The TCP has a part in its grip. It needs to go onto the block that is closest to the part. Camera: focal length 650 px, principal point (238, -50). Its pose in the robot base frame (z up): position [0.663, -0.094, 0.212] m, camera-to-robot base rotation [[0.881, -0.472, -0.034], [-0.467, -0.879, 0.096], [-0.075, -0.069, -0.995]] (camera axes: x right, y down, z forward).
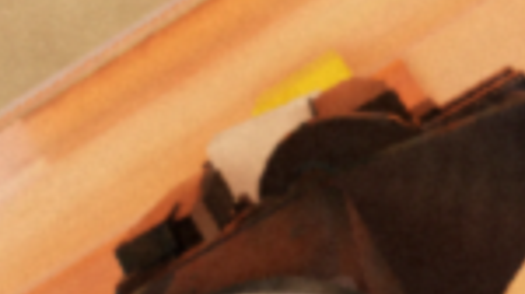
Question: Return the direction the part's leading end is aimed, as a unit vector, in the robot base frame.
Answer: [0.01, -0.02, -1.00]

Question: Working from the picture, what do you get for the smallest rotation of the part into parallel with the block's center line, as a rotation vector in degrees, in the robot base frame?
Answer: [1, 1, 0]

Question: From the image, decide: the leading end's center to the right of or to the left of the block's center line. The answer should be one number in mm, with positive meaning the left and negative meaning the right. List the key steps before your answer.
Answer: Leading end at (290, 166), block at (323, 131)
Gap along the axis ≈ 18.4 mm
Pushed straight on, it lands at (290, 148)
Its miss has a component of 33.6 px to the left
Scale that way ≈ 3.68 px/mm
Offset = 33.6 / 3.68 = 9.1 mm
=> 9.1

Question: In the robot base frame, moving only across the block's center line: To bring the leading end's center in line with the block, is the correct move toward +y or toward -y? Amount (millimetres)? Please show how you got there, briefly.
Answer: Move to the right ≈ 9.1 mm, along [0.88, -0.47, 0.00]
Move toward the bottom of the picture ≈ -5.0 mm, along [-0.47, -0.88, 0.00]
y: 9.1 × -0.47 + -5.0 × -0.88 = 0.1 mm
=> 0.1 mm +y

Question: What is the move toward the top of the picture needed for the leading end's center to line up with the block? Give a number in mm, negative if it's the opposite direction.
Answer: 5.0

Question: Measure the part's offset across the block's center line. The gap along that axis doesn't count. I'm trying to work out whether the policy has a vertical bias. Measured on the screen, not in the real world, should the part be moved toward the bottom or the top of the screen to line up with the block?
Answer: Top

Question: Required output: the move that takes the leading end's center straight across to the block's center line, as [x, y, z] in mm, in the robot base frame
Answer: [10.4, 0.1, 0.0]

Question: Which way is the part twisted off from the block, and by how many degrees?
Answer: Clockwise, 8°

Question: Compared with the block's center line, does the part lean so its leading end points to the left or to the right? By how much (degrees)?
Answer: Unclear from this view: probably between 29 degrees left and 8 degrees right. A closer look or another angle would help.
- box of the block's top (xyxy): [248, 55, 400, 207]
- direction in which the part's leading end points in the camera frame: [0.10, 0.08, 0.99]
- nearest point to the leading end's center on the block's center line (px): (328, 146)
